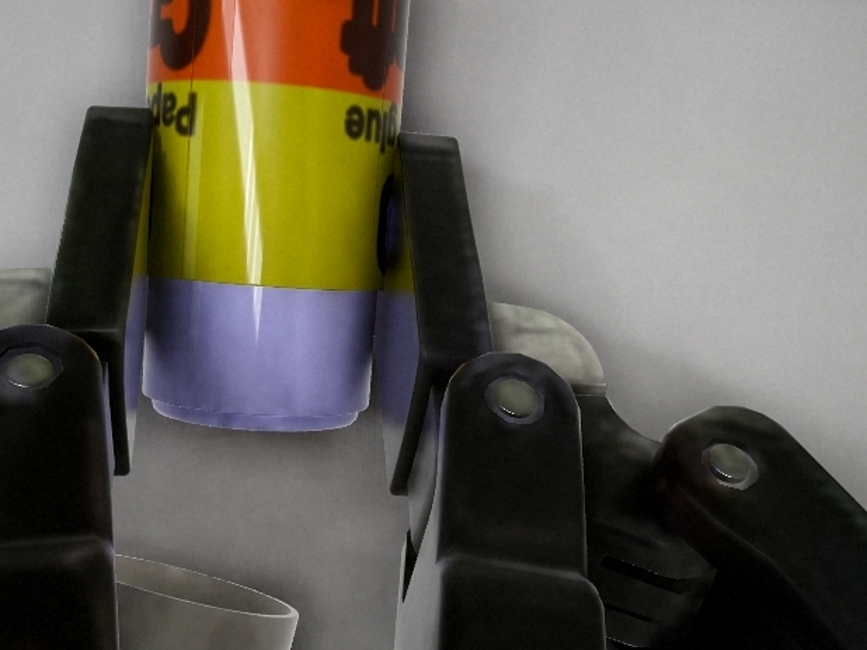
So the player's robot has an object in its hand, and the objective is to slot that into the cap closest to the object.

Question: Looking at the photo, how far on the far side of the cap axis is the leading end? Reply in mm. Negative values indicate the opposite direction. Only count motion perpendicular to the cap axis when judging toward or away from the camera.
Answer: 2
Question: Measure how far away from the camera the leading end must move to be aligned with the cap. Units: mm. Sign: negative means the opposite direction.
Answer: -2
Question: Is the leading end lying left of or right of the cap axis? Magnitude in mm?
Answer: right, 3 mm
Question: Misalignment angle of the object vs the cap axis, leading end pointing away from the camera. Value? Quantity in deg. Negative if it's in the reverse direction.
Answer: 10
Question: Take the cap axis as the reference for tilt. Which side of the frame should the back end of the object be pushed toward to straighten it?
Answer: Right
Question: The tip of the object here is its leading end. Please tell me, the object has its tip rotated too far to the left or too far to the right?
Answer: Too far to the right.
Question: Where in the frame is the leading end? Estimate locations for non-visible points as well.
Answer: (255, 414)
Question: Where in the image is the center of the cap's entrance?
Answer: (179, 582)
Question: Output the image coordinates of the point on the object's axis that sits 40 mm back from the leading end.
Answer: (276, 70)
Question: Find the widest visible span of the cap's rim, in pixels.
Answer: 234 px
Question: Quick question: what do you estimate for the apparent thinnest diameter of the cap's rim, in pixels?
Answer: 30 px
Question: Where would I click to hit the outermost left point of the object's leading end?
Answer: (152, 408)
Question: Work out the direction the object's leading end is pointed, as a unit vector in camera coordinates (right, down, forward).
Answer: [-0.07, 0.99, 0.14]
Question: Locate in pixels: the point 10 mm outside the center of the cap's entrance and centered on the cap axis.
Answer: (202, 499)
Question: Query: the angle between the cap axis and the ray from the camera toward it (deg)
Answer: 83 degrees
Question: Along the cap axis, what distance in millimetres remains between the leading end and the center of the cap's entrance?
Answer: 21 mm
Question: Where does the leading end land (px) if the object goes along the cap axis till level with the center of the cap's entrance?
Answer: (208, 587)
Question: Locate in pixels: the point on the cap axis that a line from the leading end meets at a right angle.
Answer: (227, 406)
